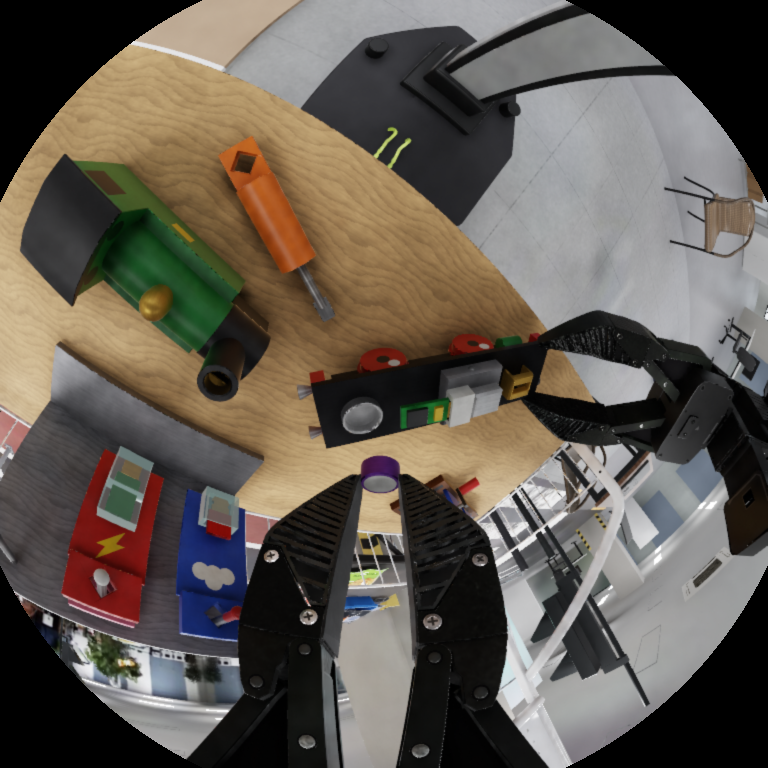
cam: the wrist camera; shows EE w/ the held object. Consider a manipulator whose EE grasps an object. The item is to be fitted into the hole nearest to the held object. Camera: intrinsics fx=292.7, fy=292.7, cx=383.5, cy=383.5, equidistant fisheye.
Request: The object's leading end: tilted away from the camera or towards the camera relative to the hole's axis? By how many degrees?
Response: 0.1° away

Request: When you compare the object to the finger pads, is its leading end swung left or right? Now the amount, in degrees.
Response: 0.1° right

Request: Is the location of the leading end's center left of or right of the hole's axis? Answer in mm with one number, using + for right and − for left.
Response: 1

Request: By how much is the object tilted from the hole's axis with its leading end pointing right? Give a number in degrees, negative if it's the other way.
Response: 16.7

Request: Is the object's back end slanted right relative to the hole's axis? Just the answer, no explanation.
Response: no
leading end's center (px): (380, 466)
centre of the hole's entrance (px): (363, 419)
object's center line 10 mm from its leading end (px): (380, 484)
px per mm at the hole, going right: 1.8
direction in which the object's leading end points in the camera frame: [0.01, -0.63, 0.77]

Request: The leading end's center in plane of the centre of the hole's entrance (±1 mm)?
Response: no
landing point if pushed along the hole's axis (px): (363, 416)
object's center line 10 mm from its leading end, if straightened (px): (386, 483)
